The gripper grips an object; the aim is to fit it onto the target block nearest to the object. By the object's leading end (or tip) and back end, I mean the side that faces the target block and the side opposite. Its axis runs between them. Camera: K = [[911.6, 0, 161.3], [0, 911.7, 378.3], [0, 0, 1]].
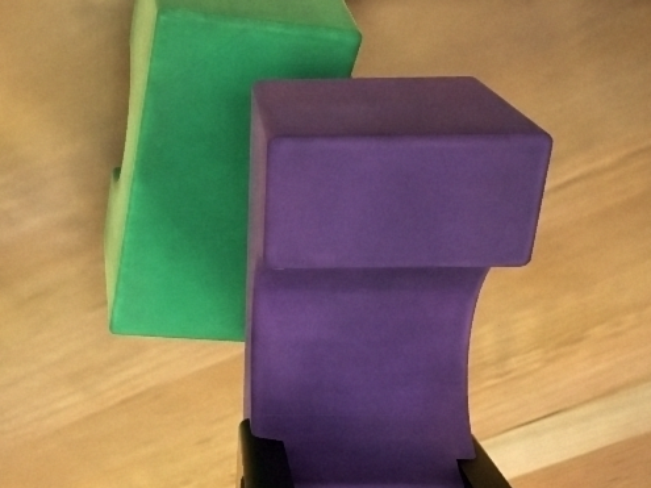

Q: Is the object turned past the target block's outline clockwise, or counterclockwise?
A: counterclockwise
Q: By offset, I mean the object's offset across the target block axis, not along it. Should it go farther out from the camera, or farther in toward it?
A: Farther in toward the camera, 10.7 mm.
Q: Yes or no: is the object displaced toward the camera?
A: No
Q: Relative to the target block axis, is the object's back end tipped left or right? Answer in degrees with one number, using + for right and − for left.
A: -1
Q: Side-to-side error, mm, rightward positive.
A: 18.9 mm
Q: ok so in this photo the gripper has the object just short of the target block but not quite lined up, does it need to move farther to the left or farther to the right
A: farther to the left
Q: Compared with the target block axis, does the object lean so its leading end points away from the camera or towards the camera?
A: away
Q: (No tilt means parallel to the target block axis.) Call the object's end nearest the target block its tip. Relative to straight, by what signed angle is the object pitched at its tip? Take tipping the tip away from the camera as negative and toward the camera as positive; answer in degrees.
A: -17°
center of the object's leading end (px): [346, 282]
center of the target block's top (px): [221, 205]
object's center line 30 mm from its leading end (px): [373, 358]
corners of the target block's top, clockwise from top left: [157, 10], [367, 35], [267, 346], [107, 337]
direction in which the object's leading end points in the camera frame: [0.03, -0.49, 0.87]
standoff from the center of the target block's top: 20.5 mm
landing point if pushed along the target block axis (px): [323, 218]
